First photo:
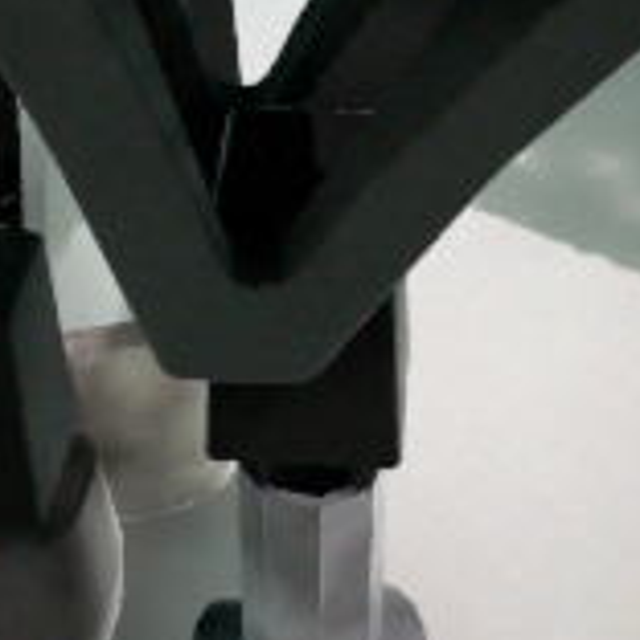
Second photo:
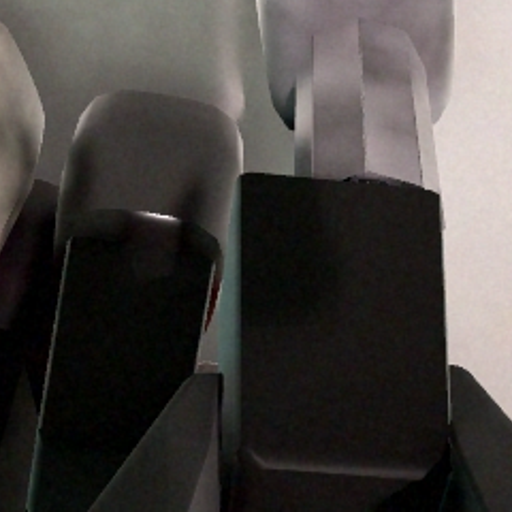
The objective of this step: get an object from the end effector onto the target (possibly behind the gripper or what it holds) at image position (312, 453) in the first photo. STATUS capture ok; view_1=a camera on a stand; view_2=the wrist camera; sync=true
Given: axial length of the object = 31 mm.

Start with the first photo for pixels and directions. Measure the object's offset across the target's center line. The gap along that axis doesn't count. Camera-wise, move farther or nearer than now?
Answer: Nearer
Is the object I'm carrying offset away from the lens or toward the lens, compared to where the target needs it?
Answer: It's offset away from the lens.
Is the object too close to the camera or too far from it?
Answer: Too far
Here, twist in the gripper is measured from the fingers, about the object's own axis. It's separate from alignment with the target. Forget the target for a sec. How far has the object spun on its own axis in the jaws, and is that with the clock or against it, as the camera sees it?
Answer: 9 degrees with the clock
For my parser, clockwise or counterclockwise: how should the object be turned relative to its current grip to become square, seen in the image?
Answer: counterclockwise
